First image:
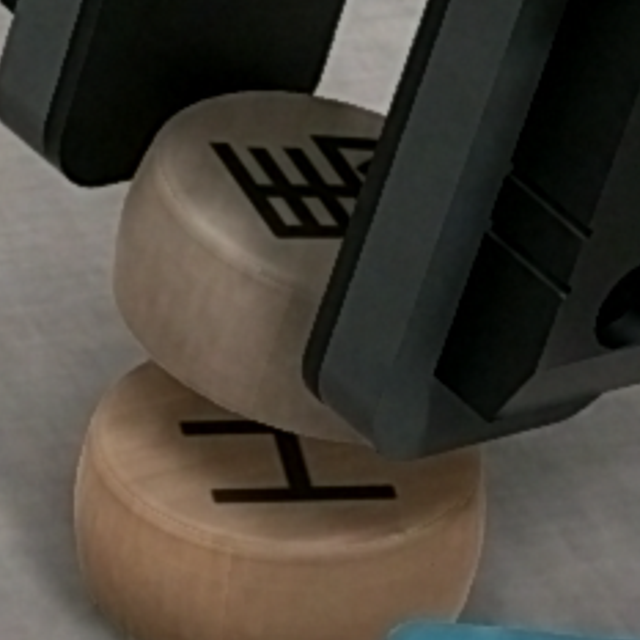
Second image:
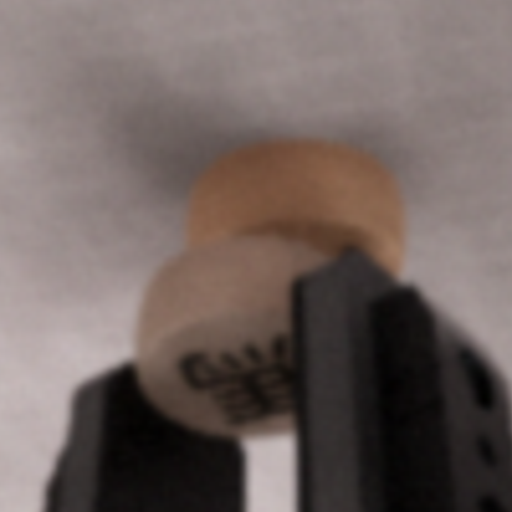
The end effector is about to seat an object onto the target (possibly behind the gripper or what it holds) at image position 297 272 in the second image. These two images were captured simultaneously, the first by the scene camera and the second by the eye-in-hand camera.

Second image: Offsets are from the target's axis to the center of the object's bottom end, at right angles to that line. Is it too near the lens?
Yes
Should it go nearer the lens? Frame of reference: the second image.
No
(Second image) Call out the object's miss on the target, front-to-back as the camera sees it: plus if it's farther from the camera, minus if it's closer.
-0.6 mm
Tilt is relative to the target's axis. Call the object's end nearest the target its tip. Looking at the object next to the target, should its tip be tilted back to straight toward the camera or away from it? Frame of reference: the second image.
Its tip should be tilted back toward the camera.
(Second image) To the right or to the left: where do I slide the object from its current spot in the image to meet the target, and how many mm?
To the right, 5.1 mm
